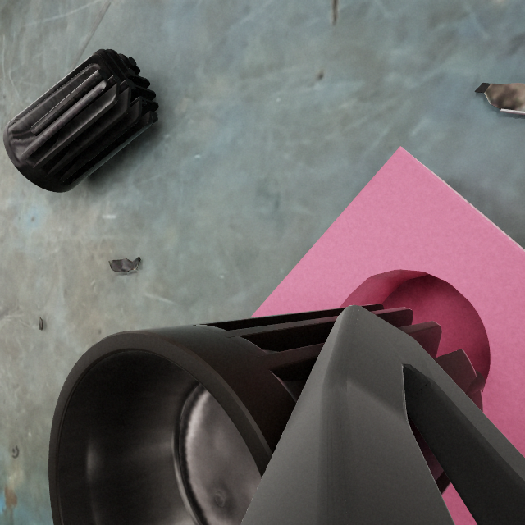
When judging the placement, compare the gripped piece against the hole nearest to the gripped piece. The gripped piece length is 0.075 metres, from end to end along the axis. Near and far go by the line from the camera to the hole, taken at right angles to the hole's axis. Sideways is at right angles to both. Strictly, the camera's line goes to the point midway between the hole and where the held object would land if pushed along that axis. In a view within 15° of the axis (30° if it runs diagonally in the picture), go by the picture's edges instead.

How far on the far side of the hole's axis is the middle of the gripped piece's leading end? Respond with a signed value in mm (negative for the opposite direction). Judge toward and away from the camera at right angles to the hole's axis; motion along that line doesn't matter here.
-1

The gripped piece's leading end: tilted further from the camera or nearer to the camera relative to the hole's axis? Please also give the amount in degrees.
7° nearer

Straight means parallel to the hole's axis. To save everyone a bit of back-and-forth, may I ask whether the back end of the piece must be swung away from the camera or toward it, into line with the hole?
Toward

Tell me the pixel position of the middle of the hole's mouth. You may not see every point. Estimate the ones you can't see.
(402, 350)

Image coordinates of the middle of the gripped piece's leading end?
(393, 391)

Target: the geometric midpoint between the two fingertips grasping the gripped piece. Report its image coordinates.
(298, 413)

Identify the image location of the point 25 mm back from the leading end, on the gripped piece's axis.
(342, 418)

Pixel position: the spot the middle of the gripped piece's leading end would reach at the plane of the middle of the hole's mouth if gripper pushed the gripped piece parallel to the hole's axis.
(419, 379)

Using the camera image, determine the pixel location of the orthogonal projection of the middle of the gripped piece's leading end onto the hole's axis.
(373, 357)

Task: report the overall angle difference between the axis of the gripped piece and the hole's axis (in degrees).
7
